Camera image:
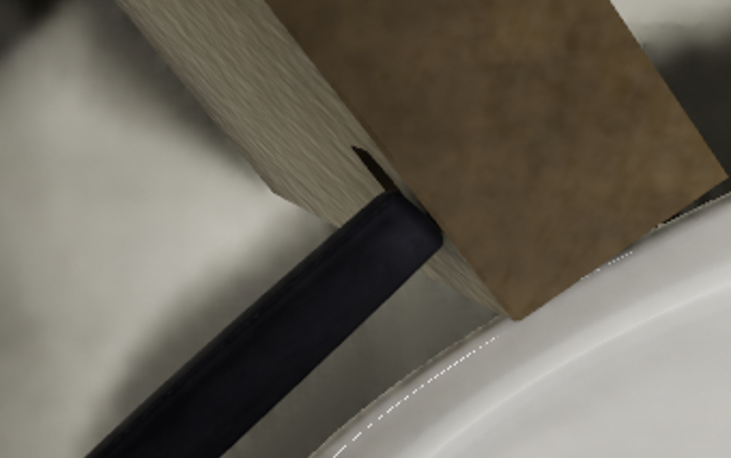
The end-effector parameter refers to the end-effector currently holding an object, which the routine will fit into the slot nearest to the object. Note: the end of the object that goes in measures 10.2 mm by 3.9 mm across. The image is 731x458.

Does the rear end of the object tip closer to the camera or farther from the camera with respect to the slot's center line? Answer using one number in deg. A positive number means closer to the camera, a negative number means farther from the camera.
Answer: -1
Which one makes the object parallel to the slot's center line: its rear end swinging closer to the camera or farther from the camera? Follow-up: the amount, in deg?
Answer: Closer, 1°
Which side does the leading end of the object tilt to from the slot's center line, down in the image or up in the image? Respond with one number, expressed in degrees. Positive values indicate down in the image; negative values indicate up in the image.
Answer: -6
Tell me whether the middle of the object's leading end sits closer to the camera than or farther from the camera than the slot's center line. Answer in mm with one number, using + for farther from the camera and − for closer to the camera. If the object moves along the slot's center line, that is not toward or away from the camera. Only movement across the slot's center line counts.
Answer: -3.6
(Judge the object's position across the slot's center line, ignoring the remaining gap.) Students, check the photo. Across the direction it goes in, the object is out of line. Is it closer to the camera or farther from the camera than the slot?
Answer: Closer
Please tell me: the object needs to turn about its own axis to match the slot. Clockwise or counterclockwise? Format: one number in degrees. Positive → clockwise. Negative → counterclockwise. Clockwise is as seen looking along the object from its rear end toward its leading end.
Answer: 5
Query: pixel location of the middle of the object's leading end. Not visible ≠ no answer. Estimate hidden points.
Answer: (420,211)
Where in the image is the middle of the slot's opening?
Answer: (386,183)
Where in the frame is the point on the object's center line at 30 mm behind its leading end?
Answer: (223,392)
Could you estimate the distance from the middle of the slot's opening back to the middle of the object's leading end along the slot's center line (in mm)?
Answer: 0.4 mm
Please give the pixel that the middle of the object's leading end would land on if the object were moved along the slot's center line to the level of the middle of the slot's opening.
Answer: (423,209)
